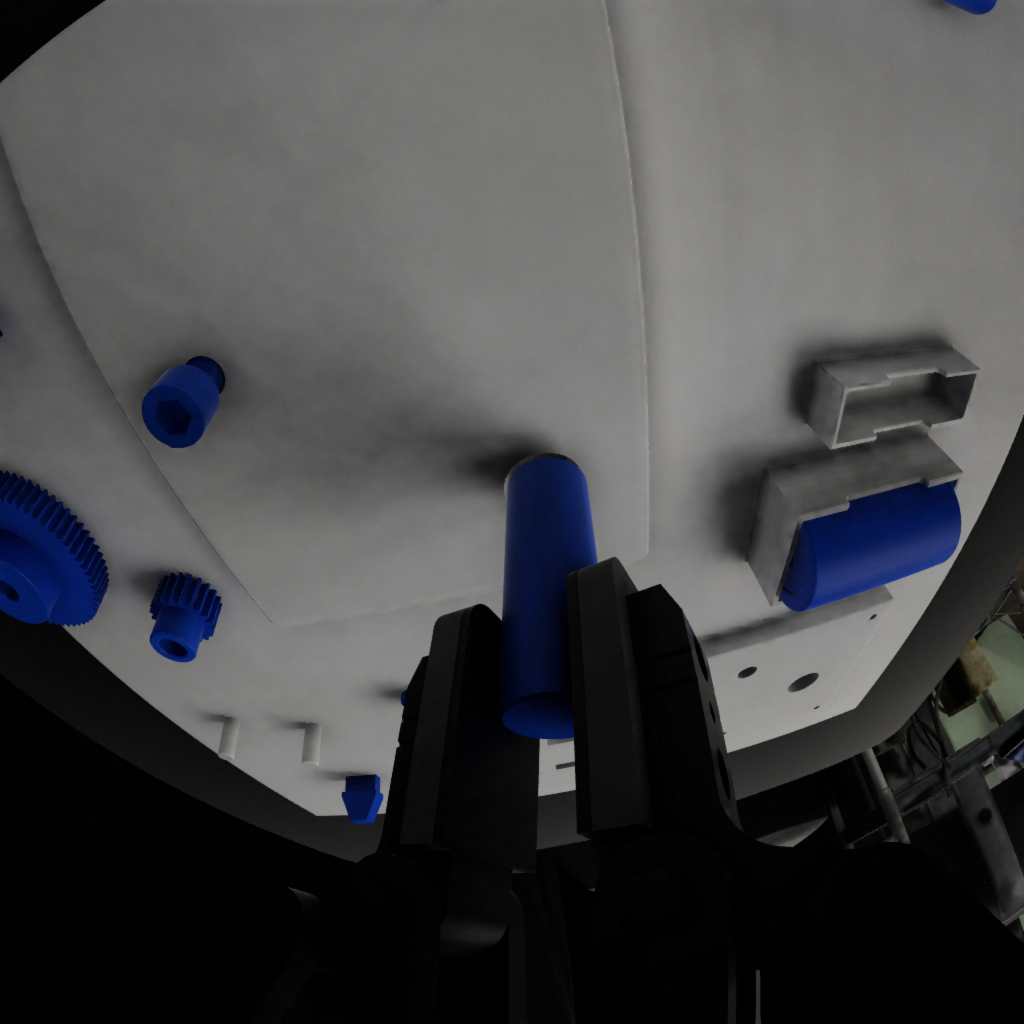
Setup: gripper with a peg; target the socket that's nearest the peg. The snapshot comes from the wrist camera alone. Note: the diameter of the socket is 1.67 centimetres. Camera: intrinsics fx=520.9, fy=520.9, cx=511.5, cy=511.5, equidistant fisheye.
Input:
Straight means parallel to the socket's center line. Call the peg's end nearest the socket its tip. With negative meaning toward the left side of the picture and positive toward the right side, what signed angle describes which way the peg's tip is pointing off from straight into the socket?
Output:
+7°
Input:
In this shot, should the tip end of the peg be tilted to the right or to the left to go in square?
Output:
It should be tilted to the left.
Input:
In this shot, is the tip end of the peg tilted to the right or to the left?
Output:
It's tilted to the right.
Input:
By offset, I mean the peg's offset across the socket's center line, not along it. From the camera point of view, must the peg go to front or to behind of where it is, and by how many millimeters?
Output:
To behind, 4.1 mm
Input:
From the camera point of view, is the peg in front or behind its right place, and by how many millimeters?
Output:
In front, 4.1 mm
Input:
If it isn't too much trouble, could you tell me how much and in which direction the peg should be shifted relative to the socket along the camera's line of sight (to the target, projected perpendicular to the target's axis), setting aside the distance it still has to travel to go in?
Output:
4.1 mm away from the camera
